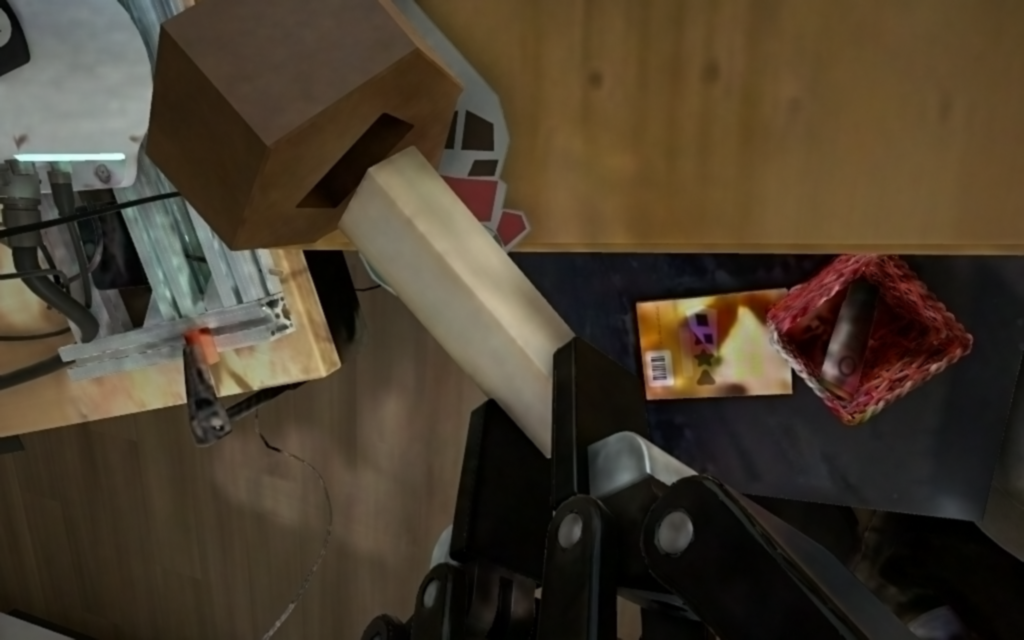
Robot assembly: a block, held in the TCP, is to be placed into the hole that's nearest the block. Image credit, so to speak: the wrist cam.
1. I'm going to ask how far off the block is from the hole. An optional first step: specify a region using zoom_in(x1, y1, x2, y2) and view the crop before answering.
zoom_in(190, 40, 690, 540)
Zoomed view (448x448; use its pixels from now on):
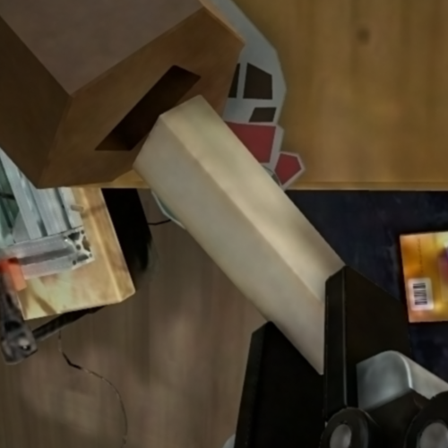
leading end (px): [164, 131]
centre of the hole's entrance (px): [149, 112]
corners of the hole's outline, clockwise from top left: [173, 64], [201, 76], [130, 150], [93, 150]
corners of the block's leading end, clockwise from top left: [158, 114], [200, 92], [168, 145], [130, 167]
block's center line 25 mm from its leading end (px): [229, 207]
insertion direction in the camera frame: [-0.65, -0.76, -0.03]
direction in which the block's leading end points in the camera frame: [-0.65, -0.76, -0.08]
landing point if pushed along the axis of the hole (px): [148, 113]
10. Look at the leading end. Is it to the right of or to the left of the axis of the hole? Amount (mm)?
1 mm left
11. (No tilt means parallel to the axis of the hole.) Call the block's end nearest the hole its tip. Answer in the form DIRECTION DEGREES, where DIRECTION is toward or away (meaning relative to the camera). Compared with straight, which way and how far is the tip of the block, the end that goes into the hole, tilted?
toward 3.0
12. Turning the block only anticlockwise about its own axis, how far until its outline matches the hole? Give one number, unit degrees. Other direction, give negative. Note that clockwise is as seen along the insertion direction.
-36.5
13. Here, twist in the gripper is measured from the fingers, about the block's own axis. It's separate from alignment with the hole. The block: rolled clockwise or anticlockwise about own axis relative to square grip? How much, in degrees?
17.8° anticlockwise
